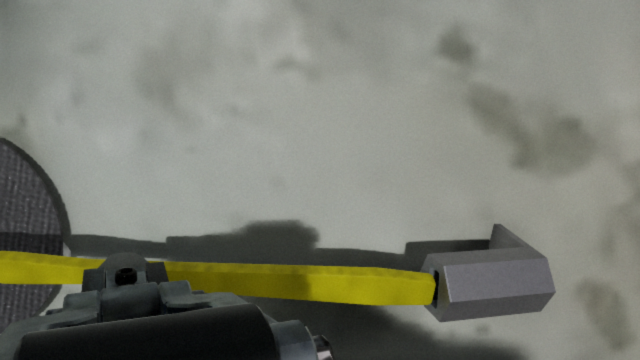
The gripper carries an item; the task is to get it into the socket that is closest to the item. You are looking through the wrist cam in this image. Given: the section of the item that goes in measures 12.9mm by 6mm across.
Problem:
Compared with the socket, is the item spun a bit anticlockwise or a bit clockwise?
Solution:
clockwise

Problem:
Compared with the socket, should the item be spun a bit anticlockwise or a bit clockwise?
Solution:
anticlockwise

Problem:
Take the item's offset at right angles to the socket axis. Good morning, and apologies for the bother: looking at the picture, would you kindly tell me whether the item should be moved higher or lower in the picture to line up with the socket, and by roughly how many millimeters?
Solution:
Higher, by 0.7 mm

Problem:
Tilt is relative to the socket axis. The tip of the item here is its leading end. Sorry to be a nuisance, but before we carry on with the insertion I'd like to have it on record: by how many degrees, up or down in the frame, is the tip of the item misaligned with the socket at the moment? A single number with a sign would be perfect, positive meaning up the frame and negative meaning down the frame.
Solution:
-8°

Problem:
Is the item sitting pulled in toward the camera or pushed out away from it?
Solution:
Pulled in toward the camera, 3.4 mm.

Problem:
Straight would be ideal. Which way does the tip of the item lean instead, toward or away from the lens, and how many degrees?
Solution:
Toward the lens, 8°

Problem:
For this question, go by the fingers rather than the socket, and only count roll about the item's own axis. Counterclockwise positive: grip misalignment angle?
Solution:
-10°

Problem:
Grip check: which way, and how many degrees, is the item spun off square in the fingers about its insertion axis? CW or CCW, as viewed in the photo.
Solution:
CW 10°

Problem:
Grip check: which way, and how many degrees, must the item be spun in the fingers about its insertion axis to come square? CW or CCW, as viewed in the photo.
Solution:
CCW 10°
